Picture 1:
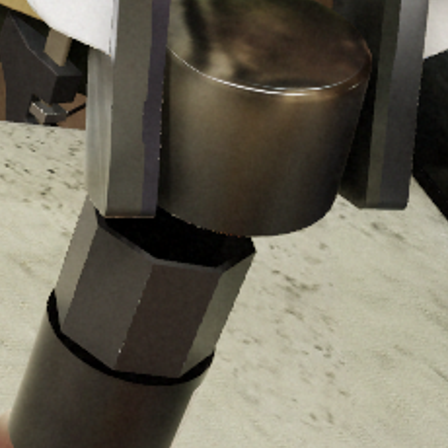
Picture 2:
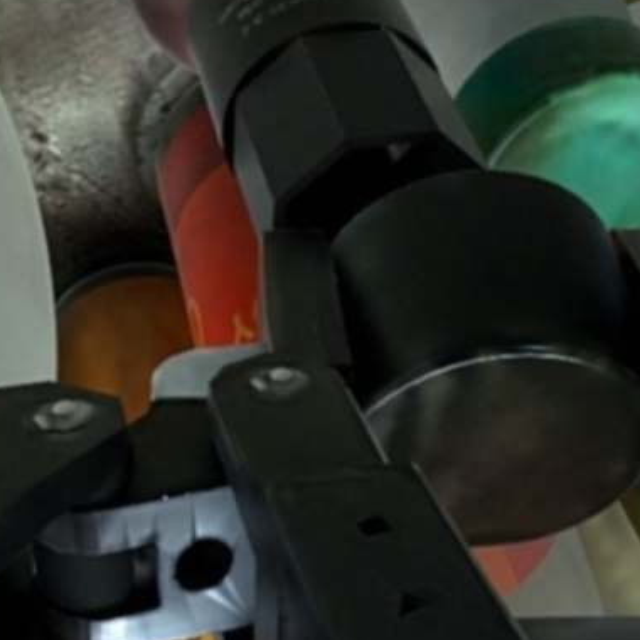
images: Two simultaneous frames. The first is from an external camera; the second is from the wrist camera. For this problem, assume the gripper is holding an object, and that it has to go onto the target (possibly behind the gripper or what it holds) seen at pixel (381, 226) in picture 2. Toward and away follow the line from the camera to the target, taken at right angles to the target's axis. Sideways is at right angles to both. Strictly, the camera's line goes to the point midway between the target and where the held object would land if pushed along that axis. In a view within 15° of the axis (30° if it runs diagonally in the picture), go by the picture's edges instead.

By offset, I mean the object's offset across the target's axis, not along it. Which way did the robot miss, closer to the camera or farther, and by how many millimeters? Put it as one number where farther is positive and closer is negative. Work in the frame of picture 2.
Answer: +3.0 mm
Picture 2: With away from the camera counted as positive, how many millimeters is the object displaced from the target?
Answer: 3.0 mm
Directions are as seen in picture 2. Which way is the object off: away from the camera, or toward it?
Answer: away
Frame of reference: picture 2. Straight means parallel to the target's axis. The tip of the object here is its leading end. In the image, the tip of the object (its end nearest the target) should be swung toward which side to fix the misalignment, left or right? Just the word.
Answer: left
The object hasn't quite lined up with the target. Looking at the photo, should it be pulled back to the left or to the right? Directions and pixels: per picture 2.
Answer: It should be pulled back to the left.
